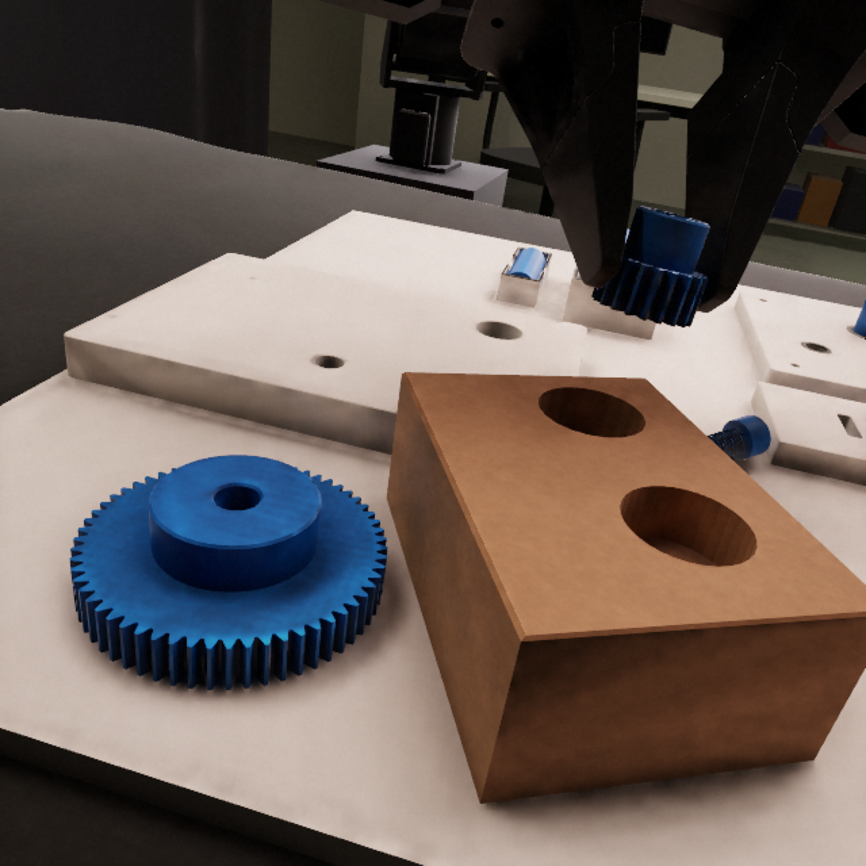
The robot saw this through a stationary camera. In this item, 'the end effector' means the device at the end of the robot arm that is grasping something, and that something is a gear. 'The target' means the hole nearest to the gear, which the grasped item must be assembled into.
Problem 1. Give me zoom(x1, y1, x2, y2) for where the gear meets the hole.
zoom(440, 160, 810, 530)
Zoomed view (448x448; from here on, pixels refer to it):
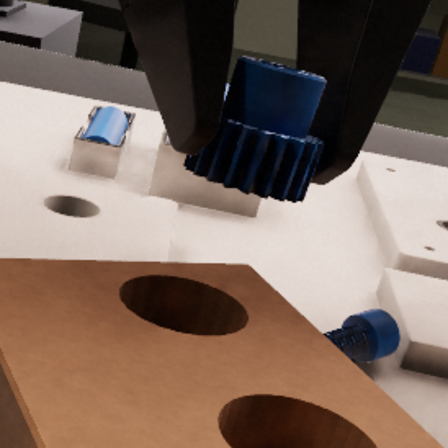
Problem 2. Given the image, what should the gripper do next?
Tilt the gear's upper end 3.8° to the left and 7.4° nearer to the camera, pivoting on its leading end. Move the gear 4.7 mm to the left and 4.7 mm nearer to the camera. Then push it straight in.
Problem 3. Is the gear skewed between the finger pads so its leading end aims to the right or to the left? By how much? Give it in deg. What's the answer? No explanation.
0.2° right
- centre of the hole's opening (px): (183, 303)
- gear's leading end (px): (243, 182)
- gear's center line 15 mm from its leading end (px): (272, 99)
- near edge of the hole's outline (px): (175, 331)
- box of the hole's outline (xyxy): [119, 275, 248, 335]
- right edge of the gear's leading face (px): (304, 199)
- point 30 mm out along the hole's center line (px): (223, 150)
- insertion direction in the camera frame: [-0.13, 0.87, 0.47]
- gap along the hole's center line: 23.9 mm
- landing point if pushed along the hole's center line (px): (210, 300)
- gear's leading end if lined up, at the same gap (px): (214, 183)
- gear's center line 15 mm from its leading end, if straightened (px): (265, 99)
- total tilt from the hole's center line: 8.3°
